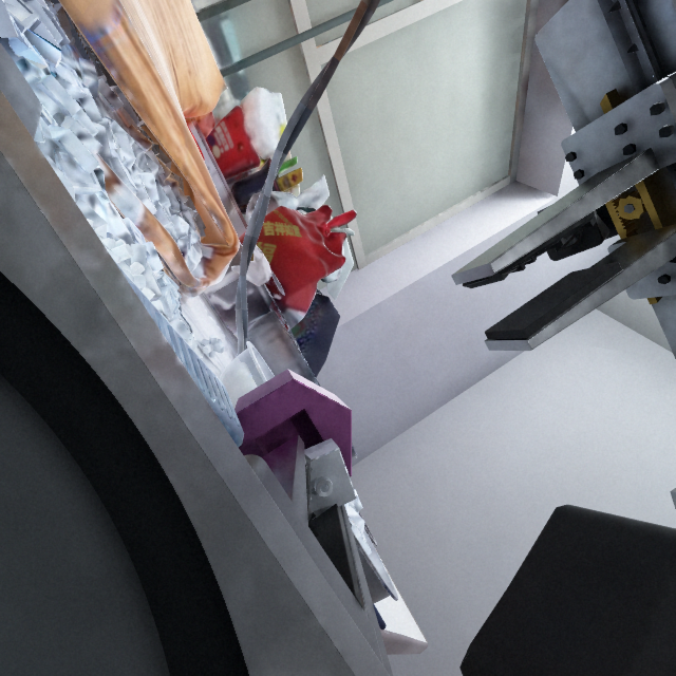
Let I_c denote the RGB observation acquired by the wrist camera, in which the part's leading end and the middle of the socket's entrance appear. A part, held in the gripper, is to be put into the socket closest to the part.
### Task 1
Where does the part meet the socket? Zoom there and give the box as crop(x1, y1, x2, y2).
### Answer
crop(230, 360, 440, 570)
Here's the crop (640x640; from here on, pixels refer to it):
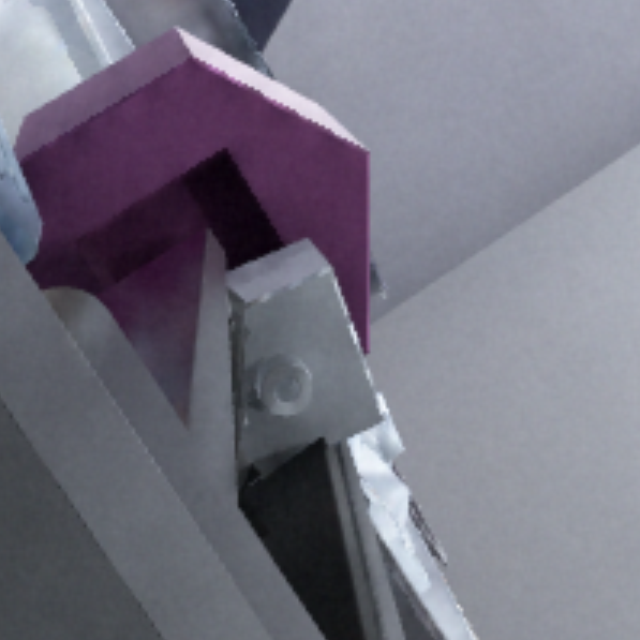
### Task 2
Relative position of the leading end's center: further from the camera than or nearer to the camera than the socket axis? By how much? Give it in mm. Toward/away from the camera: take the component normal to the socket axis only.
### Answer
Further, 10.0 mm
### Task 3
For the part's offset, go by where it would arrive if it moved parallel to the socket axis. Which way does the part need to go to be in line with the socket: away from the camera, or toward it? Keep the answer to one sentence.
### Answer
It needs to go toward the camera.
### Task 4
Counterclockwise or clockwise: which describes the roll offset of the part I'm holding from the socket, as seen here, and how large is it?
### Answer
Clockwise, 10°.
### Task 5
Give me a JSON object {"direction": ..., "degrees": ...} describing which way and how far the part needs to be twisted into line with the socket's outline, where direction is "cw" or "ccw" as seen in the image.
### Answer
{"direction": "ccw", "degrees": 10}
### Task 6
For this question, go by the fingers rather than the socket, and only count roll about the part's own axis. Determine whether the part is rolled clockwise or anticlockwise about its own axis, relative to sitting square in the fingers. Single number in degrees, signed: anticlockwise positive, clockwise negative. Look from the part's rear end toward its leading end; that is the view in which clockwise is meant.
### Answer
-12
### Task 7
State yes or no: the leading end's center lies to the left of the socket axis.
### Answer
No
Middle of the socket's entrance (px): [194, 265]
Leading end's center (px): [261, 338]
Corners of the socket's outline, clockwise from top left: [73, 241], [225, 146], [310, 288], [163, 384]
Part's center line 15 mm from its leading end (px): [285, 386]
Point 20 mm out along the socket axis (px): [211, 328]
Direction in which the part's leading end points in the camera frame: [-0.22, 0.02, 0.98]
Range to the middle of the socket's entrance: 13.7 cm
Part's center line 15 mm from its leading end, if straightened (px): [282, 394]
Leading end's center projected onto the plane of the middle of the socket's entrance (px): [258, 329]
